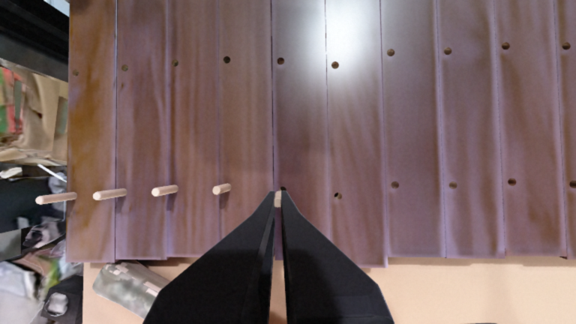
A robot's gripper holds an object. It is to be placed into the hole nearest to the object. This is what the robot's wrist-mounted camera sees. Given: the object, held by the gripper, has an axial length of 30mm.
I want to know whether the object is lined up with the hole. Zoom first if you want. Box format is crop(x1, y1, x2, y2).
crop(240, 140, 340, 240)
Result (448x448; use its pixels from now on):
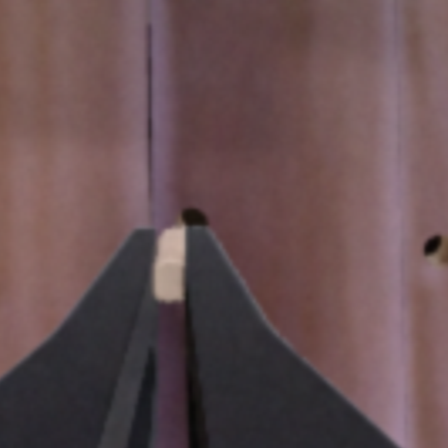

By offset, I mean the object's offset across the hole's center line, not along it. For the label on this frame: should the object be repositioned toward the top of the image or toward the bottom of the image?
Top

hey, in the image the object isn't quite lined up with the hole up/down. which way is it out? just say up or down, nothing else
down

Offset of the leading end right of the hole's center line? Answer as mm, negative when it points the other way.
-2.4

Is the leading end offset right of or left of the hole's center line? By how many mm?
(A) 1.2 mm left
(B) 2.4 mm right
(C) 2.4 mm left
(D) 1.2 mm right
C

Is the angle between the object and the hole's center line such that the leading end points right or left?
left
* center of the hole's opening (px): (191, 224)
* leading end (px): (175, 244)
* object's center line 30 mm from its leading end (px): (169, 281)
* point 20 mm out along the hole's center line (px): (180, 243)
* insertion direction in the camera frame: [0.05, 0.02, 1.00]
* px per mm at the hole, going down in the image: 6.2
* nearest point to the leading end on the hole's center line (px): (190, 226)
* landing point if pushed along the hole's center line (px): (176, 242)
